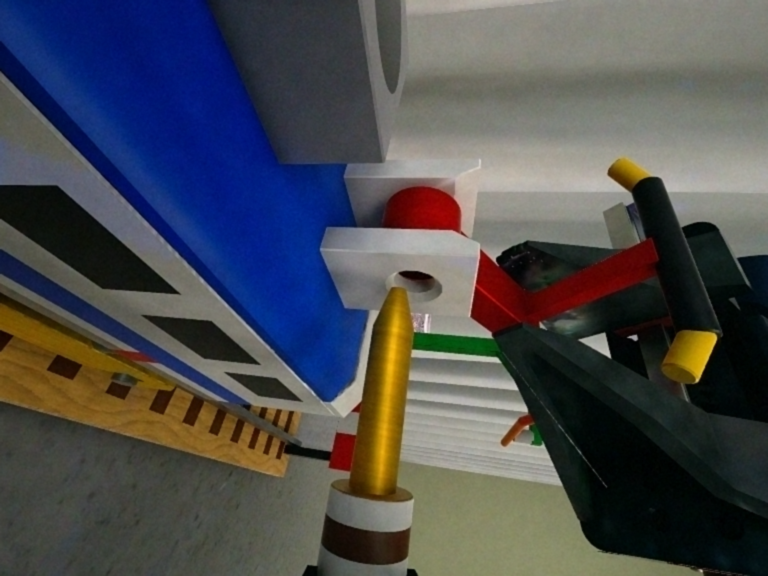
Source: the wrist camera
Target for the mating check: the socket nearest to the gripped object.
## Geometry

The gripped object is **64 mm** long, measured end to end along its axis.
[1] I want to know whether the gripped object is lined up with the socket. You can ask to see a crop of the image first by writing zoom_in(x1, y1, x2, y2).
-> zoom_in(280, 250, 550, 520)
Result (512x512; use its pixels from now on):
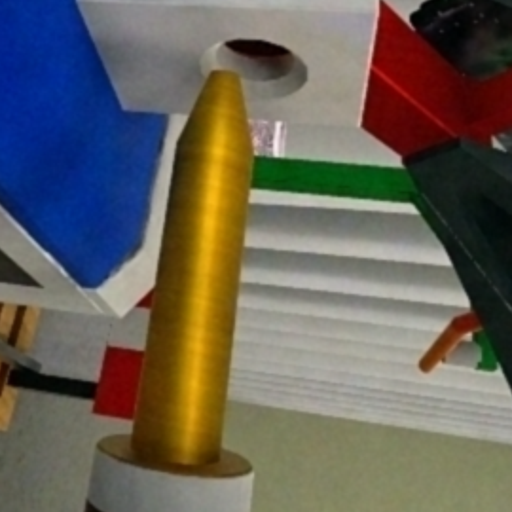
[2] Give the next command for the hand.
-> Tilt the gripped object's rear end 2 degrees to the left and 13 degrees toward the viewer, pivoting on its leading end. Shift the gripped object 3.0 mm to the right. Then push it straight in.
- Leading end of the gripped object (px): (224, 75)
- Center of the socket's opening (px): (254, 69)
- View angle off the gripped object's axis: 70 degrees
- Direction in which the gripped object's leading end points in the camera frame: [0.14, -0.93, 0.33]
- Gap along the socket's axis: 1.4 mm
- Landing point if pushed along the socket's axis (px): (226, 63)
